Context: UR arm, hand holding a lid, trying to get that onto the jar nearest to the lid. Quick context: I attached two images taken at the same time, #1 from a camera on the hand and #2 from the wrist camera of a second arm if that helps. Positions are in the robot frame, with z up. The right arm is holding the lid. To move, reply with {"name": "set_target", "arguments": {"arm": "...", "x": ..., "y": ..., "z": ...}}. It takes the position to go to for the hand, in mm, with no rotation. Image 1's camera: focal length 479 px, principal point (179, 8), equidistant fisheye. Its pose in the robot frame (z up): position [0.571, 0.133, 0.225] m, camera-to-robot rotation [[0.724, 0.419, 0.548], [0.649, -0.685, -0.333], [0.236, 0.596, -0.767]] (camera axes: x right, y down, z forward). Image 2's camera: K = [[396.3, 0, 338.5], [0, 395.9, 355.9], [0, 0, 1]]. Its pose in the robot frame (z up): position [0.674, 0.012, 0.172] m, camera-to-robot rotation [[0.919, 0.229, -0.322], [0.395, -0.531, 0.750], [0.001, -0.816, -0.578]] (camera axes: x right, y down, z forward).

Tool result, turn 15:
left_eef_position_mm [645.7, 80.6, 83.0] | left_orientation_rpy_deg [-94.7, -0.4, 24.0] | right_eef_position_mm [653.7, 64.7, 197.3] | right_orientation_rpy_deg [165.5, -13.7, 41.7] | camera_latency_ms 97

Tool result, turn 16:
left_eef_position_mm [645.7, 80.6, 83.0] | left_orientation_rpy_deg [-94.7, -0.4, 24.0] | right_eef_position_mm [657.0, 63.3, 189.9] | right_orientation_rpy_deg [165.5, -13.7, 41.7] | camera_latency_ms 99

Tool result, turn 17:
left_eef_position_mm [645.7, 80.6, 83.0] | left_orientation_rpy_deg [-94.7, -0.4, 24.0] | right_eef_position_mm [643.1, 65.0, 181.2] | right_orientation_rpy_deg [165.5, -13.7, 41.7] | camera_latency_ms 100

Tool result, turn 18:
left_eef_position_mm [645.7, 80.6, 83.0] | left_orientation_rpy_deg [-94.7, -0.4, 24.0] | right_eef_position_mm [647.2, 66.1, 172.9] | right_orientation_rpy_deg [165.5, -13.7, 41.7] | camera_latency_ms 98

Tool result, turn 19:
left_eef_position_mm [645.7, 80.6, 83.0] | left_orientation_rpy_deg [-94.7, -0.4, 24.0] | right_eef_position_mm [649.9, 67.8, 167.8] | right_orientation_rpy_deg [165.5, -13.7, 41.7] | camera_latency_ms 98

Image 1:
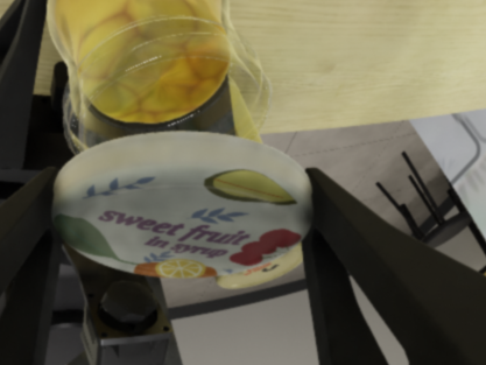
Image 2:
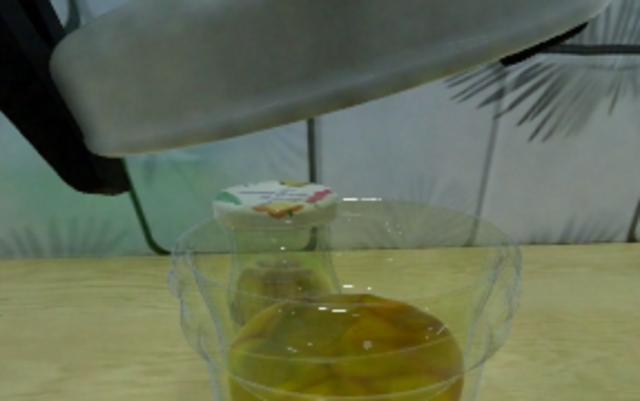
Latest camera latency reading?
98 ms
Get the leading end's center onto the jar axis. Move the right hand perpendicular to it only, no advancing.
{"name": "set_target", "arguments": {"arm": "right", "x": 651.1, "y": 71.0, "z": 167.8}}
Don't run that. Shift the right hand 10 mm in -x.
{"name": "set_target", "arguments": {"arm": "right", "x": 639.9, "y": 67.8, "z": 167.8}}
